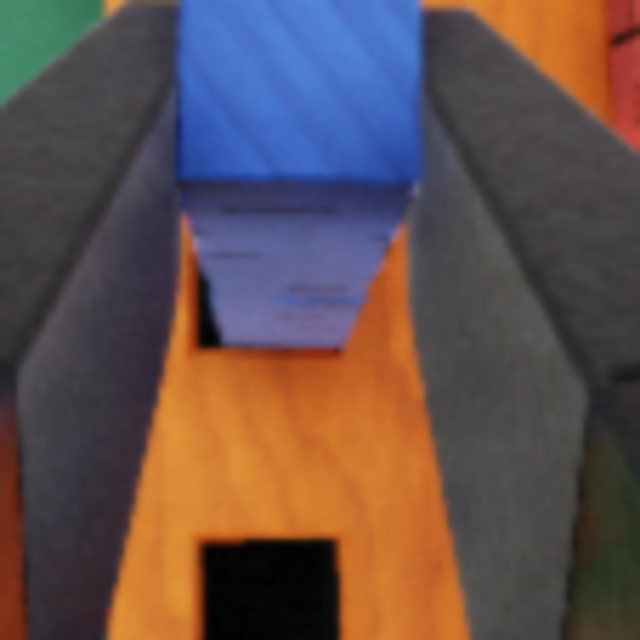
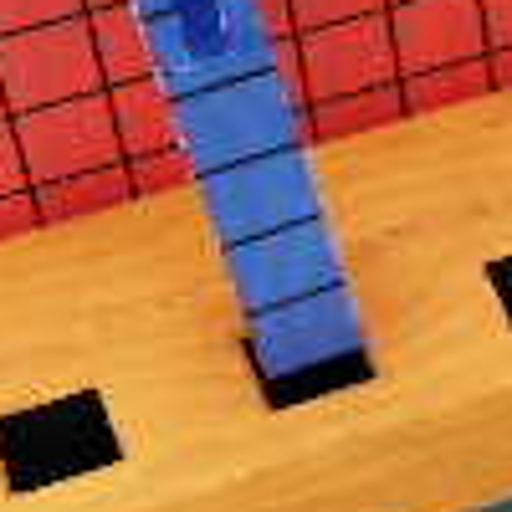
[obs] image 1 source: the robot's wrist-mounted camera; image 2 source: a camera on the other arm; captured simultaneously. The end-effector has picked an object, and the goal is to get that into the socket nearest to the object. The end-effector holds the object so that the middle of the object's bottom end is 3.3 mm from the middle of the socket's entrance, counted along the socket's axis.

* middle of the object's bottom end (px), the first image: [284, 282]
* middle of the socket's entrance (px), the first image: [264, 279]
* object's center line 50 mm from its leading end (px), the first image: [287, 233]
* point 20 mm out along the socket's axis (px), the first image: [275, 278]
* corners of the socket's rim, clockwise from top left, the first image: [191, 207], [333, 205], [337, 352], [193, 354]
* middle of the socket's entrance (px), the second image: [307, 354]
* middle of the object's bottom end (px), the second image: [301, 327]
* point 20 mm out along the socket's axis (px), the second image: [285, 252]
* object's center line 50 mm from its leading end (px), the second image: [218, 80]
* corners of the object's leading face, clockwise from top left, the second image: [240, 309], [335, 276], [364, 346], [267, 380]
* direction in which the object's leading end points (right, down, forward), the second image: [0.05, 0.60, 0.80]
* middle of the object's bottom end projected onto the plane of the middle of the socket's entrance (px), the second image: [305, 344]
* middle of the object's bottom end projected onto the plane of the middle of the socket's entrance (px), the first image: [282, 282]

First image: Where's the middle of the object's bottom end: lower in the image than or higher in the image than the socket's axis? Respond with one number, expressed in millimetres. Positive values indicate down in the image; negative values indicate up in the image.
0.3

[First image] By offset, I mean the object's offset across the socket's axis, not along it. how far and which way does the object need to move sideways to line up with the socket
2.1 mm left

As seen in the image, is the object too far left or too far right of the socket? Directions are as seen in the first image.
Too far right

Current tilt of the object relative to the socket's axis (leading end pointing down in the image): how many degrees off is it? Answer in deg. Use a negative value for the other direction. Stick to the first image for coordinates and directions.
5

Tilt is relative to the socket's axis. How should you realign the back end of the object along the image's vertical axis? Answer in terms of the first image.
Tilt it down

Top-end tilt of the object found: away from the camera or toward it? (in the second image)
The top end is tilted 4° toward the camera.

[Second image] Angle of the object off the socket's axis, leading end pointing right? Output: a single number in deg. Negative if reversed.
4

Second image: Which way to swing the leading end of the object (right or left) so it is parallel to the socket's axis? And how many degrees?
left, 4°
